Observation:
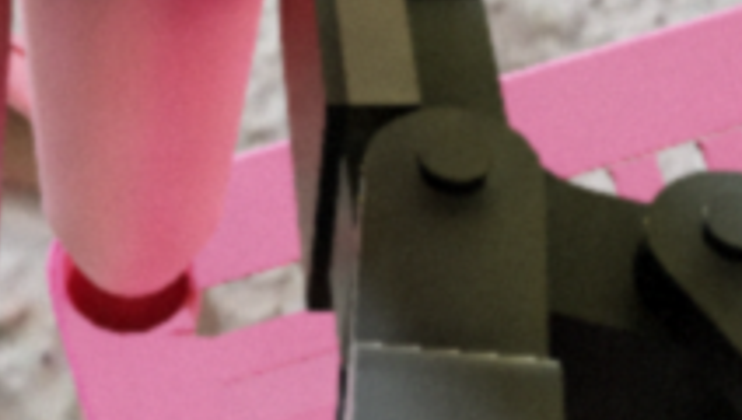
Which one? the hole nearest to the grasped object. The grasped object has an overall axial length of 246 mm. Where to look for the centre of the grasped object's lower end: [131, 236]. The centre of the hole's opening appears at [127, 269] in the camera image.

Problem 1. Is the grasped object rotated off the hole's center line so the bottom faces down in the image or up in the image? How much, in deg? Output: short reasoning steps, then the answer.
Bottom at [131, 236]
50 mm back along its center line: [135, 133]
If it were straight, that would be at [130, 148]
The difference has a component of 14.9 px up in the image
At about 7.88 px/mm, that's 14.9 / 7.88 = 1.9 mm
Its top leans asin(1.9 / 50) = 2° that way, so its bottom points down in the image
Answer: 2° down

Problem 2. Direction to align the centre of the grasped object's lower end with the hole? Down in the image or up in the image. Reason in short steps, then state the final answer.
Bottom at [131, 236], hole at [127, 269]
Gap along the axis ≈ 31.4 mm
Pushed straight in, it lands at [132, 278]
Its miss has a component of 9.7 px down in the image
Scale that way ≈ 6.08 px/mm
Offset = 9.7 / 6.08 = 1.6 mm
Answer: Up

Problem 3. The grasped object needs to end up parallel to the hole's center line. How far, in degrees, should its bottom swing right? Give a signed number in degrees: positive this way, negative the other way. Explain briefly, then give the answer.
Bottom at [131, 236]
50 mm back along its center line: [135, 133]
If it were straight, that would be at [130, 148]
The difference has a component of 5.2 px right
At about 8.15 px/mm, that's 5.2 / 8.15 = 0.6 mm
Its top leans asin(0.6 / 50) = 1° that way, so its bottom points left
Answer: 1
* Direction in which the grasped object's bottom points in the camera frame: [-0.02, 0.25, 0.97]
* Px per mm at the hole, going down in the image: 6.1
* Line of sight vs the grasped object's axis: 15°
